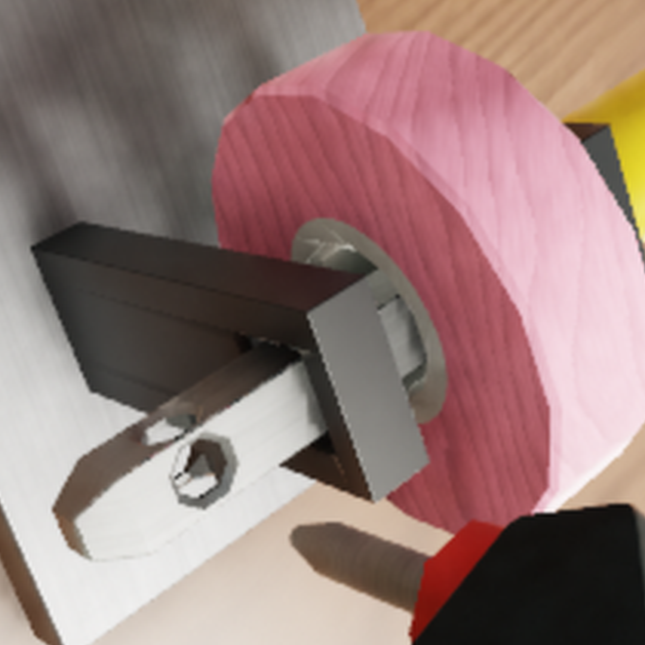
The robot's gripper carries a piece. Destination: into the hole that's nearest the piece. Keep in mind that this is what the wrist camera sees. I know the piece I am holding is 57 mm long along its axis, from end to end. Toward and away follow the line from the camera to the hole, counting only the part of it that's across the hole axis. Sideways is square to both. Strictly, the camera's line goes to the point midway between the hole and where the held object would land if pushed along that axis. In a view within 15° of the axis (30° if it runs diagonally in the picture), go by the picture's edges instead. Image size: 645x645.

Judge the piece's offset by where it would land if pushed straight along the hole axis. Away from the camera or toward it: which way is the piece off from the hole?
toward
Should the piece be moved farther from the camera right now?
Yes
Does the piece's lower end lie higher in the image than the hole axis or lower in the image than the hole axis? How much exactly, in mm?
Lower, 2.4 mm
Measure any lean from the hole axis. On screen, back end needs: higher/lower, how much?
Lower, 2°
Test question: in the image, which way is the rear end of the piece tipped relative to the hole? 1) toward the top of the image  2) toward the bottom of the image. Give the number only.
1
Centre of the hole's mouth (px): (204, 470)
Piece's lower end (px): (297, 535)
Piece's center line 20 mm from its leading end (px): (419, 583)
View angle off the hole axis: 34°
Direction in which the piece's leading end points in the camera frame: [-0.68, 0.00, 0.73]
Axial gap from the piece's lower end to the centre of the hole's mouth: 24.3 mm
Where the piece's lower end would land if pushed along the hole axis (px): (184, 484)
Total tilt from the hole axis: 2°
